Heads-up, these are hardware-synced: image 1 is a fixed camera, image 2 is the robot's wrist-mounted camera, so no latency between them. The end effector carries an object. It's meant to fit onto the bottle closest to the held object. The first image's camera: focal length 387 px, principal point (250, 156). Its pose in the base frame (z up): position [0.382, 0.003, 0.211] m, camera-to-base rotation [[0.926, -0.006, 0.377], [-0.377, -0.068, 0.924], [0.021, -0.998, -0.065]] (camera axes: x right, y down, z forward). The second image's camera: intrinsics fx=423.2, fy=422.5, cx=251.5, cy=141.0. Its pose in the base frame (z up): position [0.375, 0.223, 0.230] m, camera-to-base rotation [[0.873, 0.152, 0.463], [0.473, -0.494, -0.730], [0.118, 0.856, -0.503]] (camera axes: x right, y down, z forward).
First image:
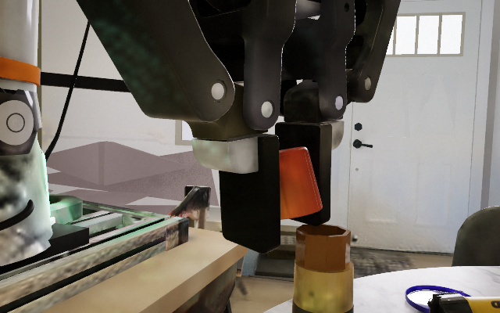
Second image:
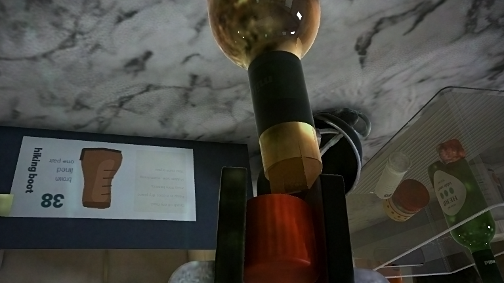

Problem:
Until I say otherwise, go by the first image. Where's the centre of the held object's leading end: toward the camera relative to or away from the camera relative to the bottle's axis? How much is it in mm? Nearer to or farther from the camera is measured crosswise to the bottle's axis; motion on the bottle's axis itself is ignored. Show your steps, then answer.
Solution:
The first image: leading end at (288, 212), bottle at (323, 229)
The second image: leading end at (274, 213), bottle at (299, 200)
Let g be the gap along the axis, d the offset away from the first image's camera, and s the offset to the right in the first image
s ≈ -12.0 mm
In the first image it looks 5.0 mm out along the axis: 0.97 g + 0.24 d + 0.01 s = 5.0
In the second image it looks -8.5 mm across the axis (right is positive): 0.93 d + 0.36 s = -8.5
Solving: g = 6.4 mm, d = -4.5 mm
Answer: toward, 4.5 mm
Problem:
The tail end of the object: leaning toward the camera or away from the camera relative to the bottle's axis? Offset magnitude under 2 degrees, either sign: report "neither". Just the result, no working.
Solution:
neither
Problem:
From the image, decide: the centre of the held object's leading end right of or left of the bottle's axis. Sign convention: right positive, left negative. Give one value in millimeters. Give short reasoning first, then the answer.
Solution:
Leading end at (288, 212), bottle at (323, 229)
Gap along the axis ≈ 6.4 mm
Pushed straight on, it lands at (288, 230)
Its miss has a component of 34.8 px left
Scale that way ≈ 2.9 px/mm
Offset = 34.8 / 2.9 = 12.0 mm
Answer: -12.0
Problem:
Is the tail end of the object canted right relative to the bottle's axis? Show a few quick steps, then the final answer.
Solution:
Leading end at (288, 212)
10 mm back along its center line: (283, 183)
If it were straight, that would be at (289, 183)
The difference has a component of 5.7 px left
At about 2.93 px/mm, that's 5.7 / 2.93 = 1.9 mm
Its tail end leans asin(1.9 / 10) = 11° that way, so its leading end points right
Answer: no
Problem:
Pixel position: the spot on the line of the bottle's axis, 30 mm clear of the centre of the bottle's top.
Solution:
(325, 144)
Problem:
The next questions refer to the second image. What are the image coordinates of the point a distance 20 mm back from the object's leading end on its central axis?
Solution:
(278, 276)
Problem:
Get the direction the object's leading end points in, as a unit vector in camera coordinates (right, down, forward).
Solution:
[-0.03, -0.76, 0.65]
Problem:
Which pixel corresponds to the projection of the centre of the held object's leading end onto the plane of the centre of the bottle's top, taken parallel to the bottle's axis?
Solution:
(271, 194)
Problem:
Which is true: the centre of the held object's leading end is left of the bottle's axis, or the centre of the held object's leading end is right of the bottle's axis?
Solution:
left
